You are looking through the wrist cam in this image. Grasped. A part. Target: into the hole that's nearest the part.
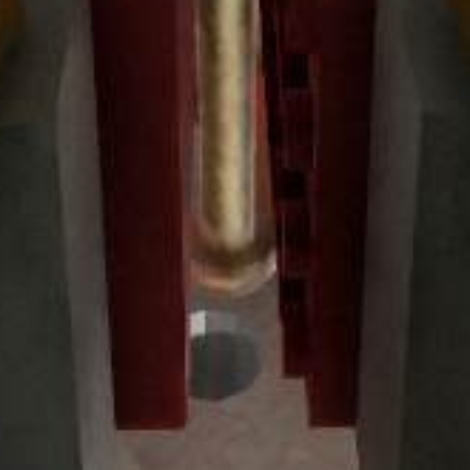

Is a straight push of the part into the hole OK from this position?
Not yet. Swing the part's rear end 5° toward the camera, pivoting on its leading end. Move the part 2 mm left and 1 mm toward the camera. Then slide it straight in.

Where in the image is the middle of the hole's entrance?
(209, 354)

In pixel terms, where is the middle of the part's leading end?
(228, 267)

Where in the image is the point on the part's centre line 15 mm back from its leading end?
(227, 138)

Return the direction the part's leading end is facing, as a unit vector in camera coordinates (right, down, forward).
[0.01, 0.75, 0.66]

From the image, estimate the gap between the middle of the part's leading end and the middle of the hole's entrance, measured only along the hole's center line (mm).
12

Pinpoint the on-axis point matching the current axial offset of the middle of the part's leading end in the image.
(209, 273)

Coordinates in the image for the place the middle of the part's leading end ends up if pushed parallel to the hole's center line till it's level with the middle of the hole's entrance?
(227, 348)

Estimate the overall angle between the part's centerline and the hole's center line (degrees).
5
